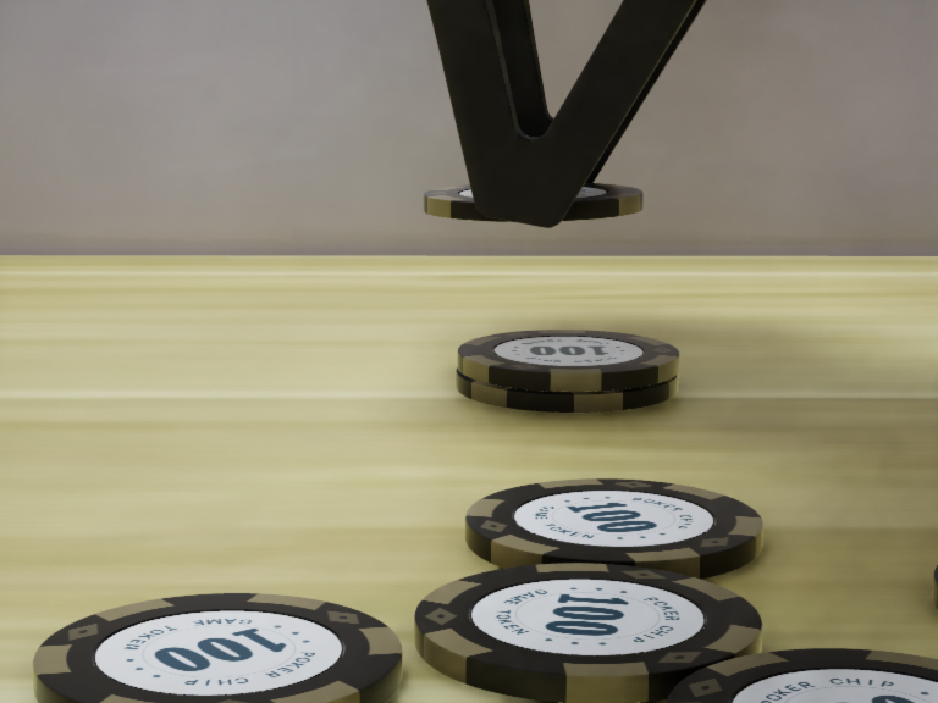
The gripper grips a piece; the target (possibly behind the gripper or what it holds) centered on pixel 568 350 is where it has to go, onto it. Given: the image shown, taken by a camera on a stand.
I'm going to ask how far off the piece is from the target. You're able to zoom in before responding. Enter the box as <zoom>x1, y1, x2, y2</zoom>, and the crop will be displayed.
<zoom>380, 0, 880, 500</zoom>
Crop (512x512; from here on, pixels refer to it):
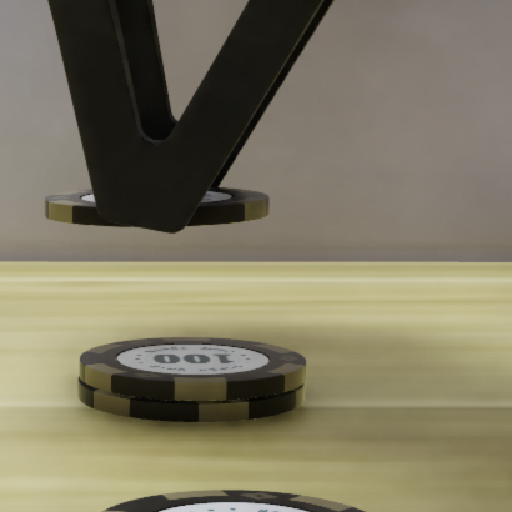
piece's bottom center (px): [156, 214]
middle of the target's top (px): [192, 358]
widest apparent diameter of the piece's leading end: 225 px
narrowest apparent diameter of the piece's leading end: 24 px
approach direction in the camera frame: [0.00, 0.98, 0.20]
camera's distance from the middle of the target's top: 37.0 cm
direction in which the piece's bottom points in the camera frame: [0.01, 0.98, 0.17]
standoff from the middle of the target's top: 24.3 mm
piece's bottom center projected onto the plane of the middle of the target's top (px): [155, 348]
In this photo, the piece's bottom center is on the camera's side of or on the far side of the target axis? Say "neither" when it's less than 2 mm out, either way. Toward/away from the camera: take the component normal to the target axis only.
far side
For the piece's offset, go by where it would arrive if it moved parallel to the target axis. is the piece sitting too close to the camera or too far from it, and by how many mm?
too far from the camera, 8.8 mm
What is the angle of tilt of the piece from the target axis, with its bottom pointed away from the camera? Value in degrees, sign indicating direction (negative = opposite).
-1
